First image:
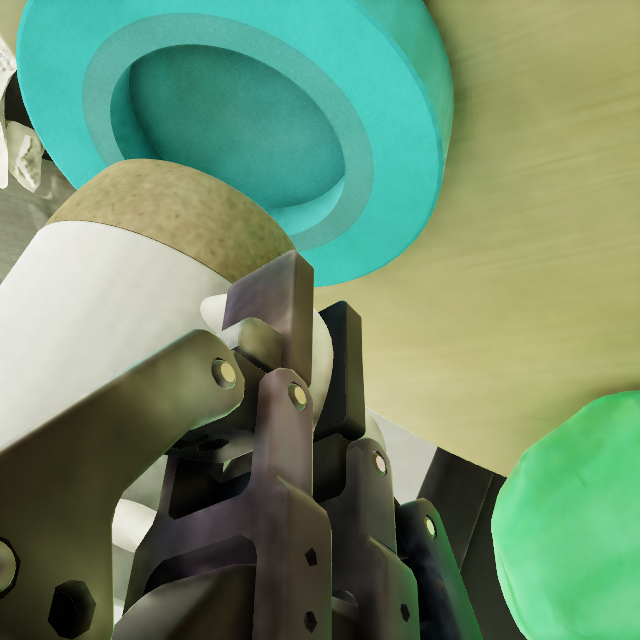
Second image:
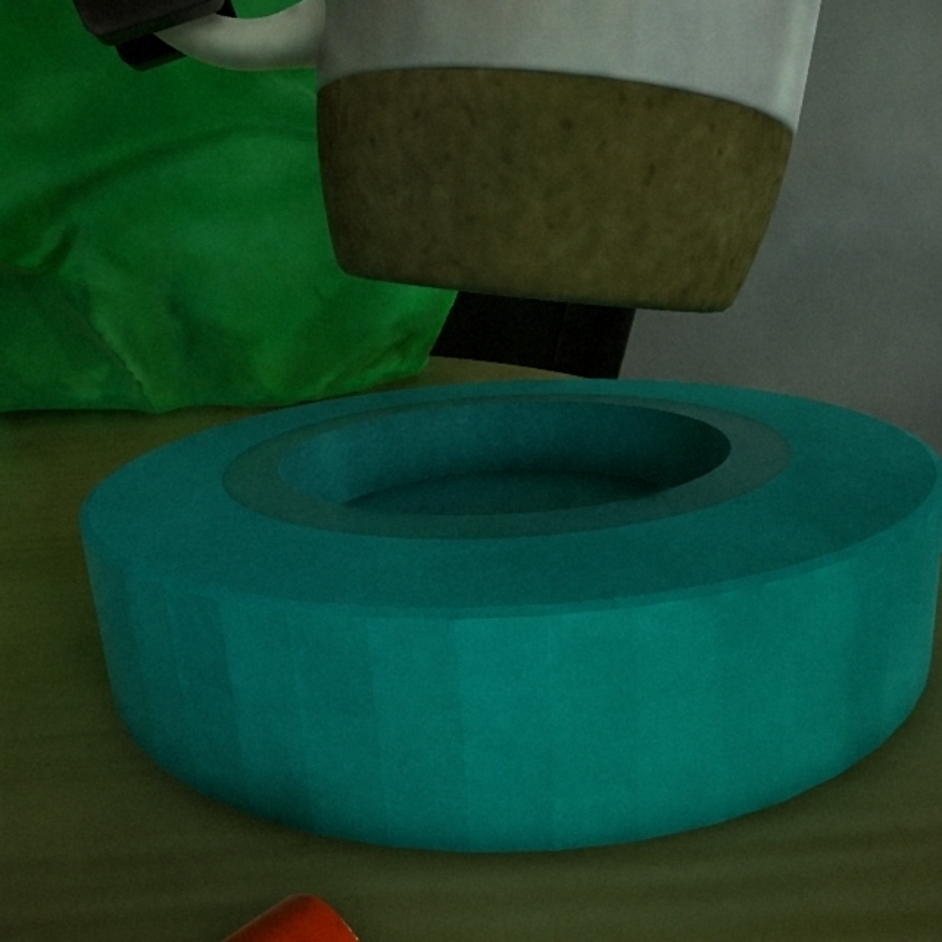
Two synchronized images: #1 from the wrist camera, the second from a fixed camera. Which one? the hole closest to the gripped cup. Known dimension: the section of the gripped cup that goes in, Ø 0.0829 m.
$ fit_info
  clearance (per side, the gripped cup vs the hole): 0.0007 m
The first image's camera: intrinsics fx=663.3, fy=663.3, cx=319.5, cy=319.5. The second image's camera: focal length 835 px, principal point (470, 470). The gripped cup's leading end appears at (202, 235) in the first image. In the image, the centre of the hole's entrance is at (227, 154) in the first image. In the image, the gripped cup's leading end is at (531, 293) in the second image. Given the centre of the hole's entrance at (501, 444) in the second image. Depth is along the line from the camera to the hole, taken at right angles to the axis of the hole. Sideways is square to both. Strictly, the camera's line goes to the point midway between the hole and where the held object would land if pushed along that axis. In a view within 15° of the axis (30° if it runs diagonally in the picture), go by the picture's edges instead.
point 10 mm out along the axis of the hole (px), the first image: (218, 174)
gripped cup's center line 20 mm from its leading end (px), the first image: (176, 282)
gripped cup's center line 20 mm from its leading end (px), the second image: (543, 185)
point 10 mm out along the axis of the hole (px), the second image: (499, 392)
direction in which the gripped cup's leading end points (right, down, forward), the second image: [-0.10, 0.97, 0.24]
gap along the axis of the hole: 27.4 mm
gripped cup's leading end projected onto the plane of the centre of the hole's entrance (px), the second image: (537, 430)
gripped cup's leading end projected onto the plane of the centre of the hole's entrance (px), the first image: (226, 180)

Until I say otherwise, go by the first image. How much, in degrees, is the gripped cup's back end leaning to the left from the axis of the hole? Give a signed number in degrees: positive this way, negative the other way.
4

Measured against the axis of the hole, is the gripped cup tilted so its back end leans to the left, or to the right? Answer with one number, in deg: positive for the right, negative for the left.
-4

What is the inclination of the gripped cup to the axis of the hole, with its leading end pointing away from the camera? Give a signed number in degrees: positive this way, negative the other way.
-8

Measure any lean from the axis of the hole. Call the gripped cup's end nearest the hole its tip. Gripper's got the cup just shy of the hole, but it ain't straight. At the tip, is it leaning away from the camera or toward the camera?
Toward

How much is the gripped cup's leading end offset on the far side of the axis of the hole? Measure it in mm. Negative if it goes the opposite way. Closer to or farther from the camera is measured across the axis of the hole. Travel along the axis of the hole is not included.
12.1

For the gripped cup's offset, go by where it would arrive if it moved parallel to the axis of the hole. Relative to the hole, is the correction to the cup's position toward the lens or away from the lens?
Toward the lens

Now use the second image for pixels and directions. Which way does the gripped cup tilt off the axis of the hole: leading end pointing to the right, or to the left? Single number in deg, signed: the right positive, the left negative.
-9

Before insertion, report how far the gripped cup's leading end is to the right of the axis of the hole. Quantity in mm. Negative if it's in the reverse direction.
7.1

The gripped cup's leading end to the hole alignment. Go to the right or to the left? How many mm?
7.1 mm left

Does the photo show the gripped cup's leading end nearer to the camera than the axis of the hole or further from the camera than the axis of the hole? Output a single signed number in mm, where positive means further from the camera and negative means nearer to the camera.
10.4

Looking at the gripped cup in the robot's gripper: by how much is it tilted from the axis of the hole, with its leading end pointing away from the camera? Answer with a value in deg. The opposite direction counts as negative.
-2

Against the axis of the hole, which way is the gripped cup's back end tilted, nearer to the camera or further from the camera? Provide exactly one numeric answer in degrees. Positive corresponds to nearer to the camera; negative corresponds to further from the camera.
-2
